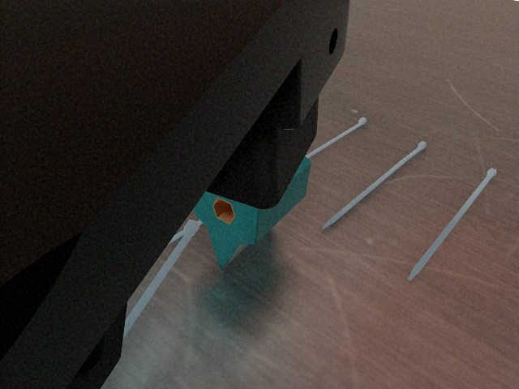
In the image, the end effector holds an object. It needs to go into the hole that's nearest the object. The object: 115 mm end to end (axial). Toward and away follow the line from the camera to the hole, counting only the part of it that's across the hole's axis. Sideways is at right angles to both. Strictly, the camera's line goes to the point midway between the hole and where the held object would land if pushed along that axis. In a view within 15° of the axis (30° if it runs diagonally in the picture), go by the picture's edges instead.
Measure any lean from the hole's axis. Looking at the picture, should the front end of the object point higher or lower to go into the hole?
lower
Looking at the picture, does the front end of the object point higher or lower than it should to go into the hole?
higher
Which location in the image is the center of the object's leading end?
[195, 221]
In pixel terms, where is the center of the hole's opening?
[223, 210]
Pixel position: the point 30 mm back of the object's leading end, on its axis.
[143, 297]
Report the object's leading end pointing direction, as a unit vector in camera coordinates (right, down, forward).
[0.42, -0.70, 0.57]
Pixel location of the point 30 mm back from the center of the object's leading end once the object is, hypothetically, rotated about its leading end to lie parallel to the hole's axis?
[126, 274]
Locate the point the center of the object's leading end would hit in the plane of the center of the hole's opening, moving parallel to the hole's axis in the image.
[220, 202]
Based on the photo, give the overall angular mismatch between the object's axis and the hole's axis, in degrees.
18°
